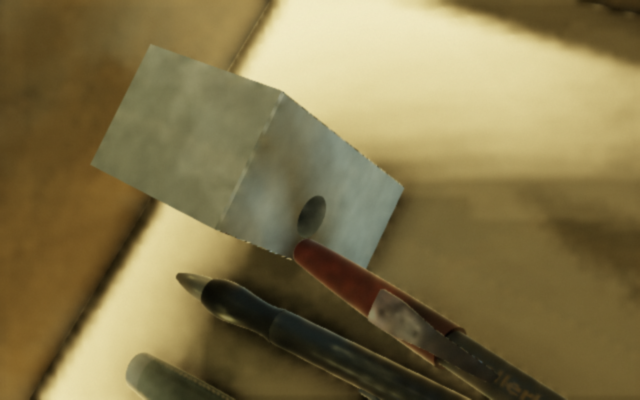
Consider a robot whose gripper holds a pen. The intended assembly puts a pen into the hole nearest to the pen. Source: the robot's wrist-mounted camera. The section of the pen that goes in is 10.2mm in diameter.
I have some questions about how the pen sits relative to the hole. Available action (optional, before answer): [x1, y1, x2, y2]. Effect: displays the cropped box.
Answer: [200, 110, 390, 300]
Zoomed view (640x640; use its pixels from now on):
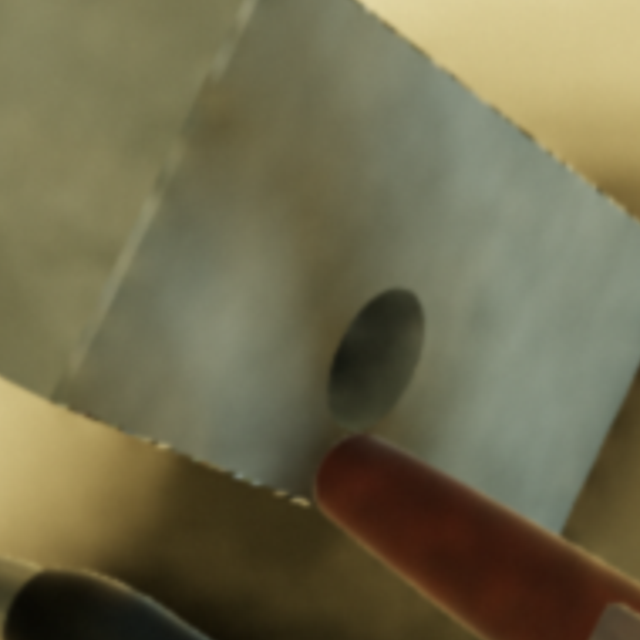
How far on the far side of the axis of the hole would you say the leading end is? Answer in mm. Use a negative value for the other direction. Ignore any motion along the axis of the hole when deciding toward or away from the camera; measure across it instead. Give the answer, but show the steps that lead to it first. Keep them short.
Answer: Leading end at (347, 472), hole at (377, 360)
Gap along the axis ≈ 3.9 mm
Pushed straight in, it lands at (311, 454)
Its miss has a component of 18.1 px towards the camera
Scale that way ≈ 6.25 px/mm
Offset = 18.1 / 6.25 = 2.9 mm
=> -2.9
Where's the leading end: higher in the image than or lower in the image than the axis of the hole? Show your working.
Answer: Leading end at (347, 472), hole at (377, 360)
Gap along the axis ≈ 3.9 mm
Pushed straight in, it lands at (311, 454)
Its miss has a component of 113.9 px down in the image
Scale that way ≈ 11.88 px/mm
Offset = 113.9 / 11.88 = 9.6 mm
=> lower
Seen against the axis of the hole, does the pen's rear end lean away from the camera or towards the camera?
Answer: towards
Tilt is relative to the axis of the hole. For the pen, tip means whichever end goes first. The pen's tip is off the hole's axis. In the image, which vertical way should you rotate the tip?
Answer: Down
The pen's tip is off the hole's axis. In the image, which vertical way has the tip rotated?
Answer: Up
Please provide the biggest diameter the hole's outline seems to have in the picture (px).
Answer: 153
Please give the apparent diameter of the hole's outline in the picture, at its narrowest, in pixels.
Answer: 80
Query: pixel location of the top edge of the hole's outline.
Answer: (410, 291)
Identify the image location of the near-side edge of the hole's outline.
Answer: (340, 340)
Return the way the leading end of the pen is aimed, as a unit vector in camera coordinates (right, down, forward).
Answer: [-0.62, -0.35, 0.70]
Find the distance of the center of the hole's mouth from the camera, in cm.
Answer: 21.1 cm
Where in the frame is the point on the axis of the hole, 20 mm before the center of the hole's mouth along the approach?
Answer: (568, 448)
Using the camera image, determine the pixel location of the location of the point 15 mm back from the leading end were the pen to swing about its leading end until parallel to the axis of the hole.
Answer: (491, 544)
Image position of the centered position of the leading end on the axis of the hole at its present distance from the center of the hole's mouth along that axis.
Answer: (413, 376)
